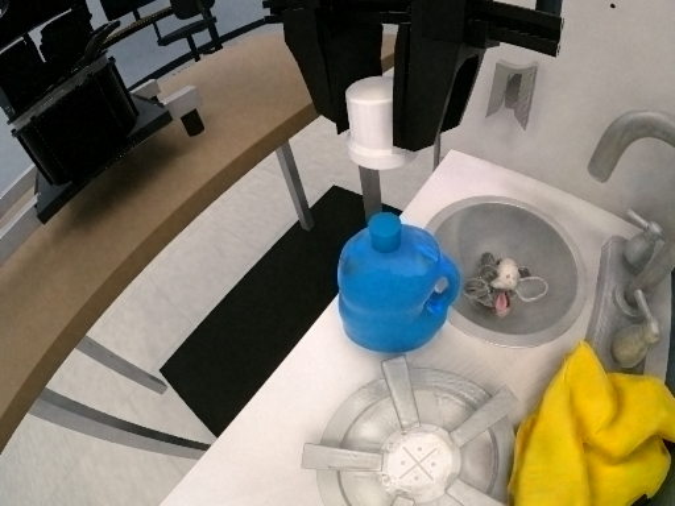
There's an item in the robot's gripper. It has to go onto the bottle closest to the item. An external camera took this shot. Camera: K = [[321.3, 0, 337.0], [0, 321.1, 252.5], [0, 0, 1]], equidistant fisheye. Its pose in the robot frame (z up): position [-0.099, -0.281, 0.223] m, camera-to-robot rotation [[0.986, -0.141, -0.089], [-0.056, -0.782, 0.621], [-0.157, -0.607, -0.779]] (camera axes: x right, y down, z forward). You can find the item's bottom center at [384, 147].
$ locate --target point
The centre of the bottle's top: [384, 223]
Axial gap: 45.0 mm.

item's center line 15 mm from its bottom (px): [380, 110]
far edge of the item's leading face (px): [382, 128]
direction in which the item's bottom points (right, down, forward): [0.18, 0.58, 0.79]
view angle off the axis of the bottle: 43 degrees
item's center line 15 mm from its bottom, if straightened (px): [381, 110]
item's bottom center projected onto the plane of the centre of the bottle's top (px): [390, 232]
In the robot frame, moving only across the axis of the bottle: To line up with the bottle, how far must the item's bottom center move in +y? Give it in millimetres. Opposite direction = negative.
+5.6
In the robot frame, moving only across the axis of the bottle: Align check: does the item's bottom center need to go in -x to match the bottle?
yes
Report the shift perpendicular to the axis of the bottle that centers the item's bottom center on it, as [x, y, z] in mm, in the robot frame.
[-1.5, 5.6, 0.0]
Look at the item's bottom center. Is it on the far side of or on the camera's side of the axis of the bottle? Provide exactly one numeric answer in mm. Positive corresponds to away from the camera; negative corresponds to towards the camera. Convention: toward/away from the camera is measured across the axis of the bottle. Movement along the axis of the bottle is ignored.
-5.4
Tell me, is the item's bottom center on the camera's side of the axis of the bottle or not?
yes
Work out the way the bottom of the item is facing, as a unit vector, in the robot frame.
[0.03, 0.02, -1.00]
